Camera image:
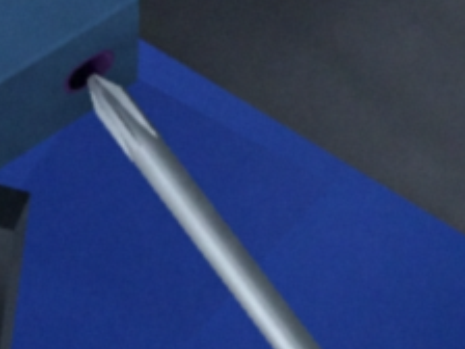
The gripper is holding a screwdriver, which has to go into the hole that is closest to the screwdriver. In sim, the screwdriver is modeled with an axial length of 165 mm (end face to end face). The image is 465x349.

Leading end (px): (93, 77)
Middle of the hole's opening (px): (89, 72)
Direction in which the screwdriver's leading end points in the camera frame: [-0.61, -0.78, 0.15]
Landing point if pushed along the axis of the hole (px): (87, 70)

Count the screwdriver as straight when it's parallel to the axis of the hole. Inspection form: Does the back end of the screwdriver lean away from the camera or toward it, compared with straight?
The back end leans 2.1° toward the camera.

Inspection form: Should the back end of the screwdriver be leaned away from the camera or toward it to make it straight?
The back end should be leaned 2.1° away from the camera.

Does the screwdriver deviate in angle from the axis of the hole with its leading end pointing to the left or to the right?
Right
